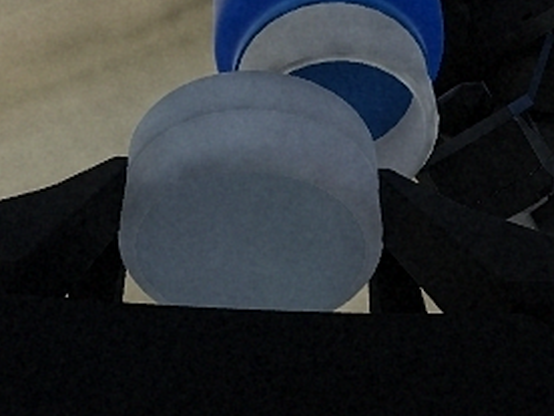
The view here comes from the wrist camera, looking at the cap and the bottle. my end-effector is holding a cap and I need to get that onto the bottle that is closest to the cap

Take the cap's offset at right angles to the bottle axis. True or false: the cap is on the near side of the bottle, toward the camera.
False
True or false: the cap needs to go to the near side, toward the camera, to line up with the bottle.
True
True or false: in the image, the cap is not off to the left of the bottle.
False
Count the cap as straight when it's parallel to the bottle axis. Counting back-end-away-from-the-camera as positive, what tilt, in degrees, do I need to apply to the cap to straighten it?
-5 degrees
